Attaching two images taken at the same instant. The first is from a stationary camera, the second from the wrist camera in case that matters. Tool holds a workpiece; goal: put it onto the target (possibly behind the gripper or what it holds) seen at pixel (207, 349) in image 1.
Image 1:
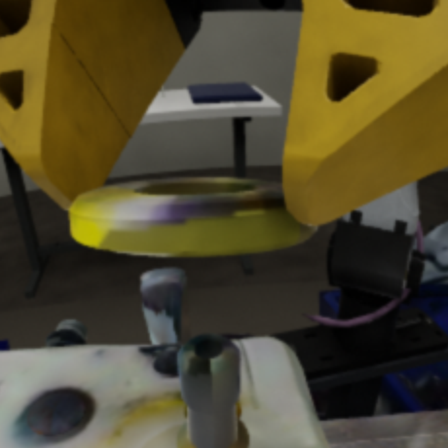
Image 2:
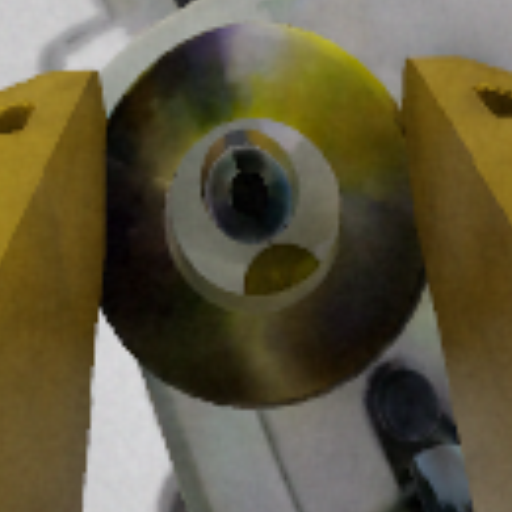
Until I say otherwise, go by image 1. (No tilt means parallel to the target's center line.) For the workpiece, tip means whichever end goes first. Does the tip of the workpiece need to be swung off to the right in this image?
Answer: Yes.
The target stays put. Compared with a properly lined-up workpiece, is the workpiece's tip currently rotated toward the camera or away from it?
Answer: The tip is rotated 10° toward the camera.
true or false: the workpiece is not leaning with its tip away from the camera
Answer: true
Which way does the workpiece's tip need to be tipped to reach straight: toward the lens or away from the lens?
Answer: Away from the lens, by 10°.
